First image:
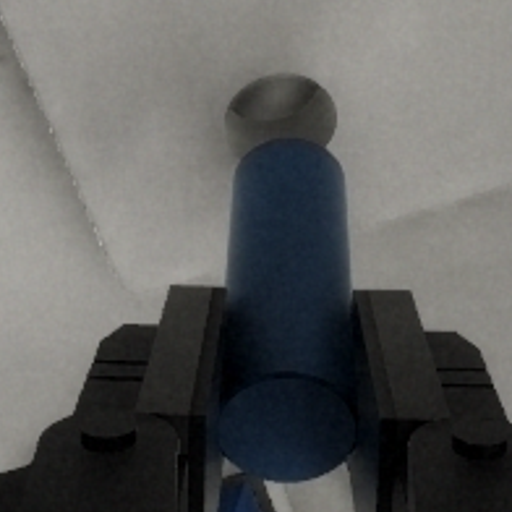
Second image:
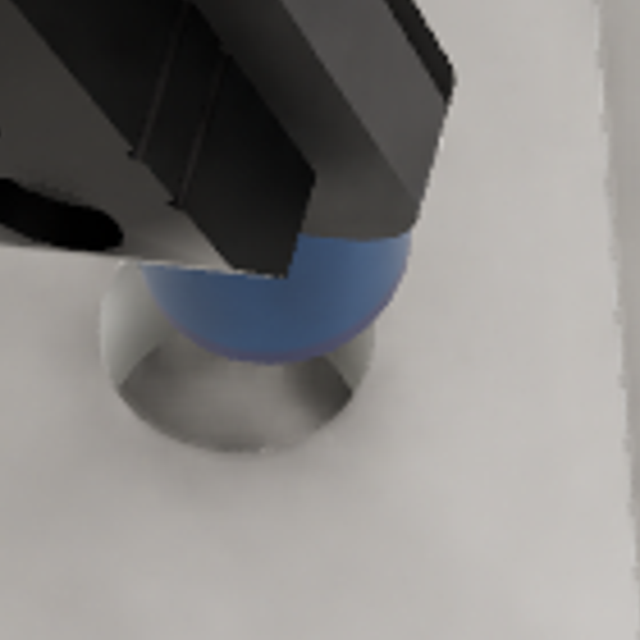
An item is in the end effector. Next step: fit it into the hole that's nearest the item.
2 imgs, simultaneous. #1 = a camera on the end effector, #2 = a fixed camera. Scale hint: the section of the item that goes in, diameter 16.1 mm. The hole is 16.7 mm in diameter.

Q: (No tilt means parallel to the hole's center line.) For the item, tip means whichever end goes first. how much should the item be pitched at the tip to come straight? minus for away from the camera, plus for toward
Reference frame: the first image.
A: +5.3°
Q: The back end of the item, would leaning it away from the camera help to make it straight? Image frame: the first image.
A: Yes
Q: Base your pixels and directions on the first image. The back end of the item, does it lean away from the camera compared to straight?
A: No
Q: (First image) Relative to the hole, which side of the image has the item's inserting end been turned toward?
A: Right
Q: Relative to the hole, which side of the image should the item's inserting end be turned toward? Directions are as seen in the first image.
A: Left
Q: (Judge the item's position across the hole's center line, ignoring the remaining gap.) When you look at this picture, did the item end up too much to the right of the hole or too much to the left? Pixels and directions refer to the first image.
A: left
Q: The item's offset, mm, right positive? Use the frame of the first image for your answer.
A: -0.9 mm
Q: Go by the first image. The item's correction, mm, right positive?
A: 0.9 mm
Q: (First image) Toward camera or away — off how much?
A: 2.2 mm away from the camera.
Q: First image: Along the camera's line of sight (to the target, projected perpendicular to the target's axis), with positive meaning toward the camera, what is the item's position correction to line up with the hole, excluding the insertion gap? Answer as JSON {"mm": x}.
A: {"mm": 2.2}
